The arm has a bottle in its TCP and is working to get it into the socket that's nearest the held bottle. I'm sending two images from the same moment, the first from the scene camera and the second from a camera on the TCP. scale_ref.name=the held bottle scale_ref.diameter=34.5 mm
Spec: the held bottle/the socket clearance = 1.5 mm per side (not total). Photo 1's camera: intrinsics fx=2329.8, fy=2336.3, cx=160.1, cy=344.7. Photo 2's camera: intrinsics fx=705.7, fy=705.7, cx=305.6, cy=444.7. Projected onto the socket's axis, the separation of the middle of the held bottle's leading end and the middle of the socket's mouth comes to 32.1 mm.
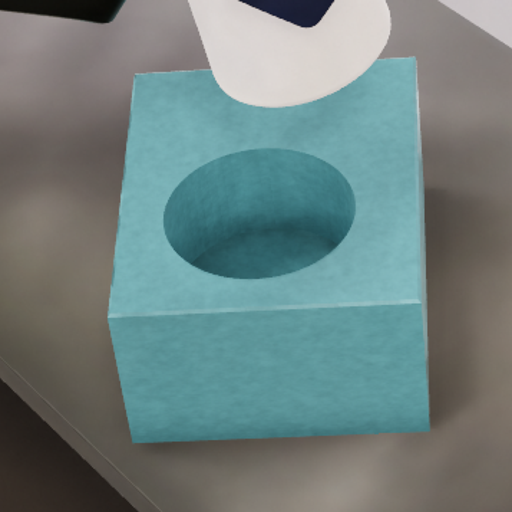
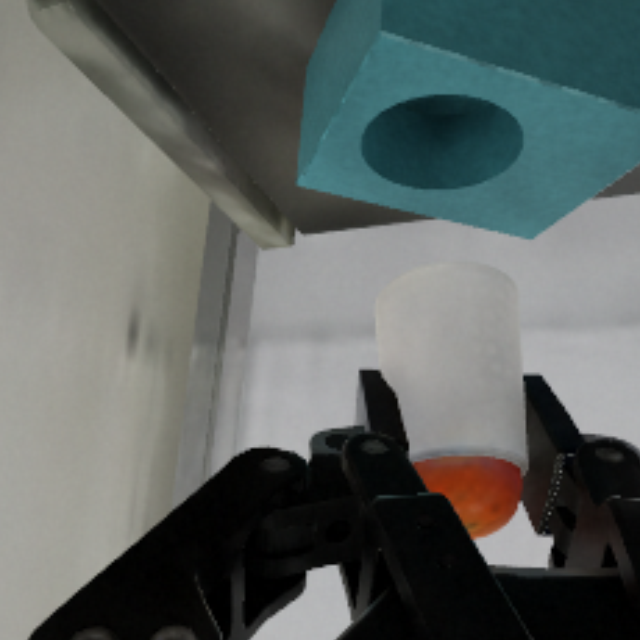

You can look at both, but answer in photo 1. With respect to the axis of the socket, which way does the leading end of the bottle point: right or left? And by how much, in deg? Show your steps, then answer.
Leading end at [303, 48]
10 mm back along its center line: [287, 7]
If it were straight, that would be at [298, 5]
The difference has a component of 11.3 px left
At about 5.46 px/mm, that's 11.3 / 5.46 = 2.1 mm
Its back end leans asin(2.1 / 10) = 12° that way, so its leading end points right
So: Right, 12°
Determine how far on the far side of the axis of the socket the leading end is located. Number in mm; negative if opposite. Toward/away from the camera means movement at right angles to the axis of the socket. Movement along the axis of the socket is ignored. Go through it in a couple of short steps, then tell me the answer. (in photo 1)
Photo 1: leading end at [303, 48], socket at [259, 211]
Photo 2: leading end at [445, 300], socket at [440, 147]
Let g be the gap along the axis, d the offset away from photo 1's camera, and s the offset to the right in photo 1
s ≈ 11.9 mm
In photo 1 it looks 28.9 mm out along the axis: 0.75 g + 0.67 d - 0.01 s = 28.9
In photo 2 it looks 3.2 mm across the axis (right is positive): 0.94 d - 0.33 s = 3.2
Solving: g = 31.9 mm, d = 7.6 mm
So: 7.6
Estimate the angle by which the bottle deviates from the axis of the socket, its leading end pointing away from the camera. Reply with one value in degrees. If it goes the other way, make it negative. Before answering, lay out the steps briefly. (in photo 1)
Leading end at [303, 48]
10 mm back along its center line: [287, 7]
If it were straight, that would be at [298, 5]
The difference has a component of 0.9 px farther from the camera
At about 3.32 px/mm, that's 0.9 / 3.32 = 0.3 mm
Its back end leans asin(0.3 / 10) = 2° that way, so its leading end points closer to the camera
So: -2
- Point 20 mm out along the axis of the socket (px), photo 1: [248, 132]
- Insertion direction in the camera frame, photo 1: [0.13, 0.70, 0.70]
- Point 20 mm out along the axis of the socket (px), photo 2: [436, 226]
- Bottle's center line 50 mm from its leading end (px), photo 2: [457, 495]
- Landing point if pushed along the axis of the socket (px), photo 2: [451, 179]
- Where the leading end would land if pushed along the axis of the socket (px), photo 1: [316, 178]
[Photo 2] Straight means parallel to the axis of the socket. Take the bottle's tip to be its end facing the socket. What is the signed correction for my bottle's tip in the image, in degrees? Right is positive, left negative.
5°
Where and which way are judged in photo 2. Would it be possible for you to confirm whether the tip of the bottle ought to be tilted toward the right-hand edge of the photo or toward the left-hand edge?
It ought to be tilted toward the right-hand edge.
